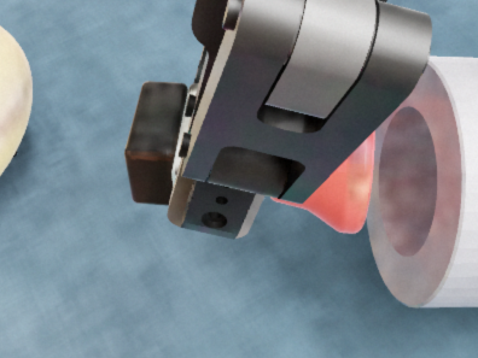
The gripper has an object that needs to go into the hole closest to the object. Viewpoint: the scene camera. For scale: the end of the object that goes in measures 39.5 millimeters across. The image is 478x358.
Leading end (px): (365, 162)
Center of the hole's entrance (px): (404, 181)
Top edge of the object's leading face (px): (369, 92)
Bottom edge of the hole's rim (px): (403, 256)
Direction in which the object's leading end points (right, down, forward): [0.99, 0.06, -0.09]
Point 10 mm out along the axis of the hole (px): (369, 181)
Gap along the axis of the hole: 9.4 mm
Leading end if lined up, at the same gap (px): (371, 181)
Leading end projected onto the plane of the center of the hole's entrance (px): (397, 163)
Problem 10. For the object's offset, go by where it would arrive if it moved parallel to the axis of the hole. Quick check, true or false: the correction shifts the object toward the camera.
True
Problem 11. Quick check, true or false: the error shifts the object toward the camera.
False
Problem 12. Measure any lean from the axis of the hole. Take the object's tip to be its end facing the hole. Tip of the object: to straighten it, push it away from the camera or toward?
Away
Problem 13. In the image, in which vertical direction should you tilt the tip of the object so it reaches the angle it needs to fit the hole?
Up
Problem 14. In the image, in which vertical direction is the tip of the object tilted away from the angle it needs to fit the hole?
Down
